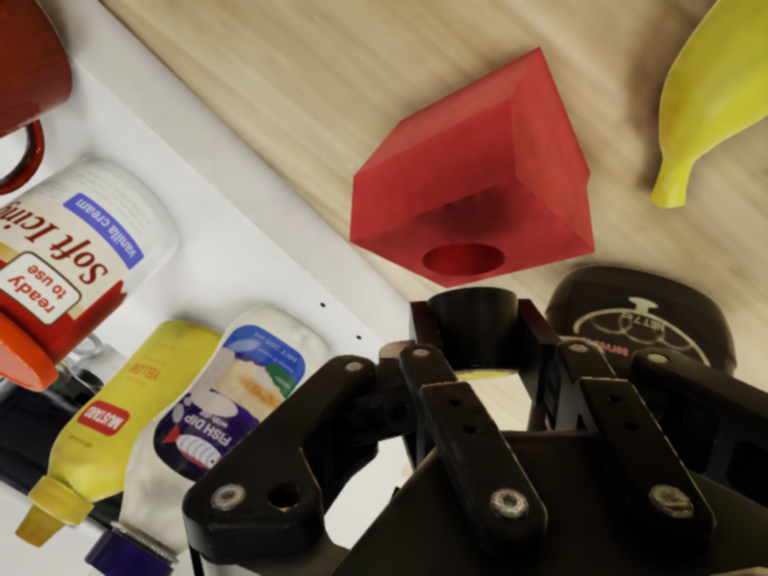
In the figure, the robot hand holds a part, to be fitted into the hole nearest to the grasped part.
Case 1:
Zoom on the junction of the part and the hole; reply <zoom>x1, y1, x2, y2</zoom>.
<zoom>290, 110, 580, 400</zoom>
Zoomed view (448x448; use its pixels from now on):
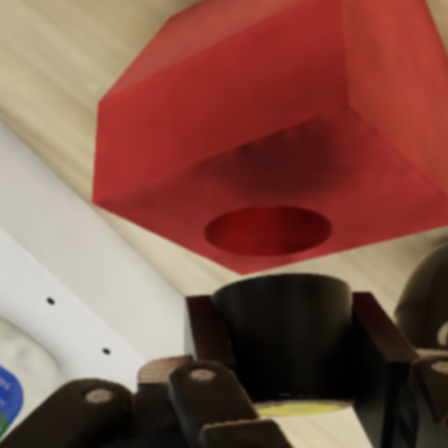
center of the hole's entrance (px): (267, 233)
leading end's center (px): (279, 294)
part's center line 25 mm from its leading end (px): (289, 403)
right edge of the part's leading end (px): (351, 289)
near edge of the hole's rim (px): (266, 205)
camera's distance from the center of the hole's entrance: 20.3 cm
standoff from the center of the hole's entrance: 25.9 mm

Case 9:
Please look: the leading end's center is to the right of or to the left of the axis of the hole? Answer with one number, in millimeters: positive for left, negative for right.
-2.5

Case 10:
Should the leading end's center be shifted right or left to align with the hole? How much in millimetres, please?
left, 2.5 mm

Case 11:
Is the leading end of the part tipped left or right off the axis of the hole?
left

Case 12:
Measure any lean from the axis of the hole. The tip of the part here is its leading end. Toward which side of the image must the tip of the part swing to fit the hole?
Right

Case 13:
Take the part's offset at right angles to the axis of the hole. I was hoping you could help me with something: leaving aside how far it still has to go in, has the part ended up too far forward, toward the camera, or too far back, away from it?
forward

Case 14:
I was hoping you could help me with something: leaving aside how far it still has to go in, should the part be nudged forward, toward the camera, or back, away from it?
back

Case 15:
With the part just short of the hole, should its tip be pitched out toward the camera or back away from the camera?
Back away from the camera

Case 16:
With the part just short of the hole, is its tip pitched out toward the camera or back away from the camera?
Out toward the camera
